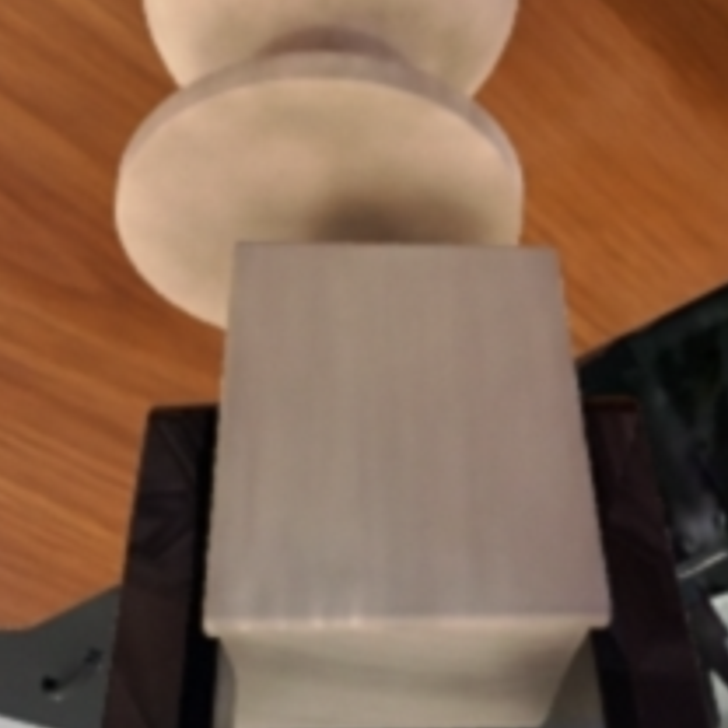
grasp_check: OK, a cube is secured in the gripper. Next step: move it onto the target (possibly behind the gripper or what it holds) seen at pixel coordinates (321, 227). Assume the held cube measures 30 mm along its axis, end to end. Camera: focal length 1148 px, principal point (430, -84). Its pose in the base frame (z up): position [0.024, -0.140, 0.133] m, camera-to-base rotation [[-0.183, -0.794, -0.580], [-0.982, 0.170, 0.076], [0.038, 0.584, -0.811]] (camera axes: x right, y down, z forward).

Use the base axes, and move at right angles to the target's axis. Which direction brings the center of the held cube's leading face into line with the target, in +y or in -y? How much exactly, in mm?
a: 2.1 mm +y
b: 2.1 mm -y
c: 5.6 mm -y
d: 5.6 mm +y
d

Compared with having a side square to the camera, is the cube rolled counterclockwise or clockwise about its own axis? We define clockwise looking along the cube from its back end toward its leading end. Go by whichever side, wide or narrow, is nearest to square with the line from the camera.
Clockwise

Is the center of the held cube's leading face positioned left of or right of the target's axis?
Right

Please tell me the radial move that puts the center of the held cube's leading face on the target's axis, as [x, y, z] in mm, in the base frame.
[3.5, 5.6, 0.0]

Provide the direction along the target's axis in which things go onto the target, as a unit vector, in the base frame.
[0.00, 0.00, -1.00]

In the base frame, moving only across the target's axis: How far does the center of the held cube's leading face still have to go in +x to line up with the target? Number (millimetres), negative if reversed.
3.5

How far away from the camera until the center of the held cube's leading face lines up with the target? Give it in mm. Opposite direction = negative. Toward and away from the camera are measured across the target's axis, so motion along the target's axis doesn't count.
-2.1

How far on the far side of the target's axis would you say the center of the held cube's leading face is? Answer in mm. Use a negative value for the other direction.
2.1

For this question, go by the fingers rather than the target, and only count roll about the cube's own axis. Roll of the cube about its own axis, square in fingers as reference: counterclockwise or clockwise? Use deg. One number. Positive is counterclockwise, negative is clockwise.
-3

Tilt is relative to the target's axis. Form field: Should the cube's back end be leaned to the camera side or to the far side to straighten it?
The back end should be leaned 7° to the camera side.

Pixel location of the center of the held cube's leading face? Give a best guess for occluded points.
(383, 321)

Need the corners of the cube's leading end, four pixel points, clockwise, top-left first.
(233, 234), (558, 243), (507, 392), (233, 388)

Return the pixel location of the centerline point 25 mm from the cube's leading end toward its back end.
(387, 617)

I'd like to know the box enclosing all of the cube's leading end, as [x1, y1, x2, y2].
[233, 234, 558, 392]

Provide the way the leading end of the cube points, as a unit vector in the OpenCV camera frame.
[-0.04, -0.68, 0.73]

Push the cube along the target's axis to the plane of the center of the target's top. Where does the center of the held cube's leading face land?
(383, 241)

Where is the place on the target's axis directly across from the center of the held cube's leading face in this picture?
(317, 307)
